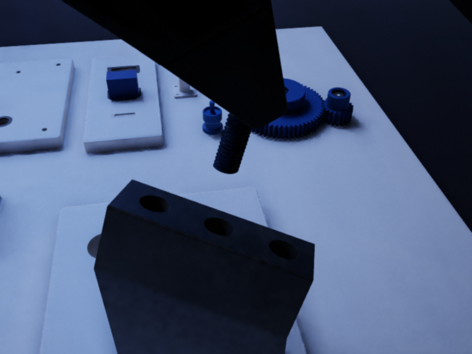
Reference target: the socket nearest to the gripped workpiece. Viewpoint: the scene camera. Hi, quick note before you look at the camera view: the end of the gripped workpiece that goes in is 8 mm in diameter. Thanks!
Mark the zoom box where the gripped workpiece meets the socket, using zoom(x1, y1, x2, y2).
zoom(110, 80, 310, 280)
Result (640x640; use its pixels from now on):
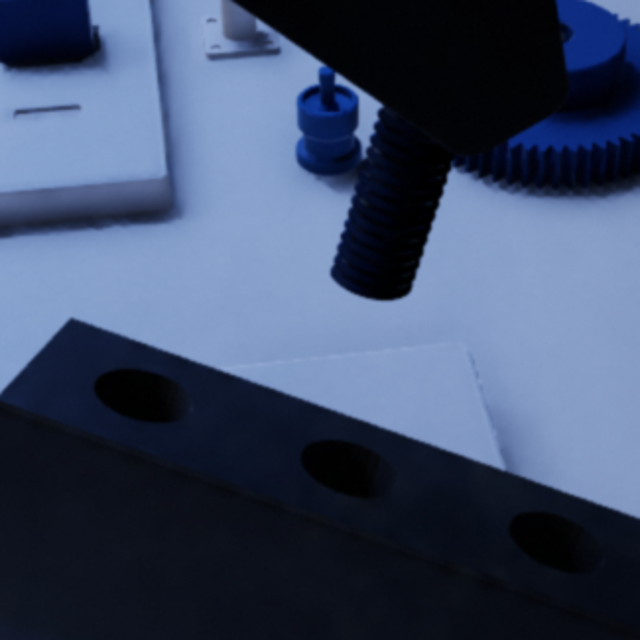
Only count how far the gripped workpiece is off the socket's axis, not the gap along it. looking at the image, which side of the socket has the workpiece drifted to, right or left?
left
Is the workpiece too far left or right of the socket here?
left
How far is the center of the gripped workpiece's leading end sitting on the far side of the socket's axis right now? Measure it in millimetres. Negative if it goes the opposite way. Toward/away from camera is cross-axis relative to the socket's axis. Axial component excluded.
1.9
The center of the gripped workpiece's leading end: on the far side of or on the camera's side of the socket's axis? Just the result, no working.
Far side
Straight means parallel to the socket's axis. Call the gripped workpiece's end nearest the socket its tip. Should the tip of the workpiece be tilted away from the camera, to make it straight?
No
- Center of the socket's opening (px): (349, 468)
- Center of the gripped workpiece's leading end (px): (370, 280)
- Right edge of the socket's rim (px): (397, 484)
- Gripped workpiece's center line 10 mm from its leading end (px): (399, 189)
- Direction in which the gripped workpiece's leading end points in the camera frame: [-0.28, 0.85, 0.45]
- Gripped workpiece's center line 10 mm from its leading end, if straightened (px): (400, 187)
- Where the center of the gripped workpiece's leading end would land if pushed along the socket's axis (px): (316, 447)
